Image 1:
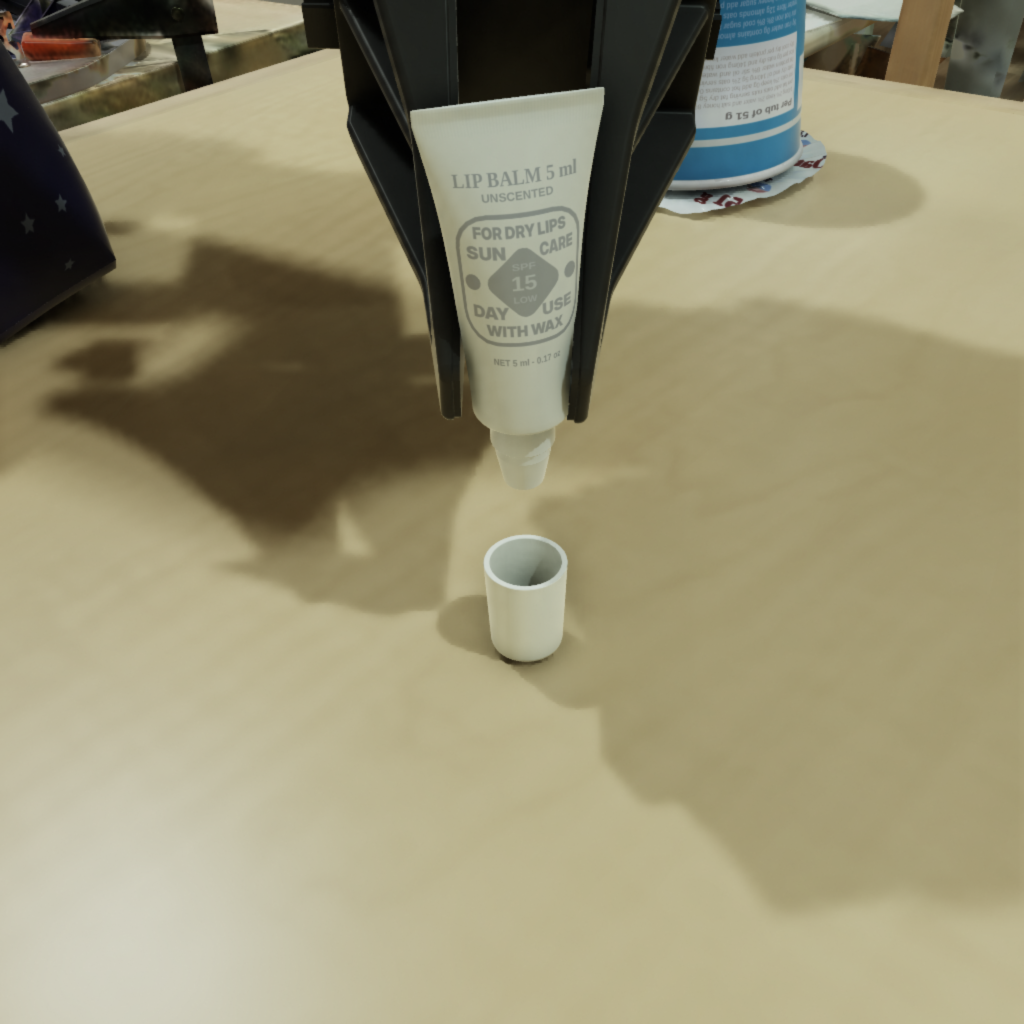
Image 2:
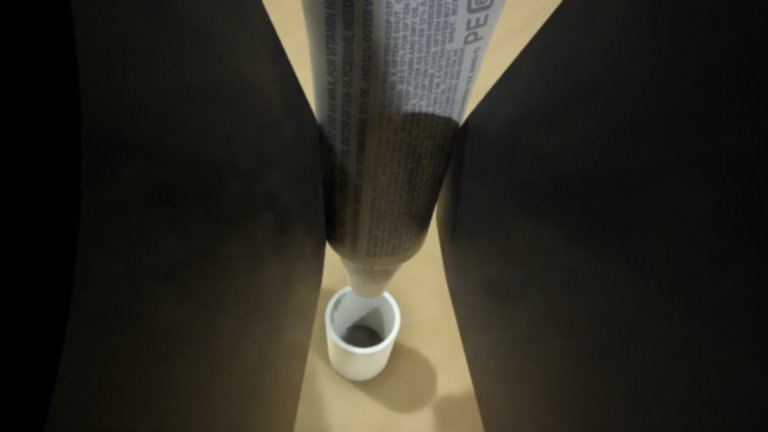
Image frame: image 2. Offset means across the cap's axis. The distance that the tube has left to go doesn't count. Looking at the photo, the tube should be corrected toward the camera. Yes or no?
No
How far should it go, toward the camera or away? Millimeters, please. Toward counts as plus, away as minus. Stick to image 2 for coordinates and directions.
-2 mm
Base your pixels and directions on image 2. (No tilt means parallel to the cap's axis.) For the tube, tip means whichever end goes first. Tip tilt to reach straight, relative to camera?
5° away from the camera.
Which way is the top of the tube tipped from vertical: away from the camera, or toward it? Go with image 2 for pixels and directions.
away
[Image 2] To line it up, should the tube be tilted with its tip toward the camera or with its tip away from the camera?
Tilt it 5° with its tip away from the camera.
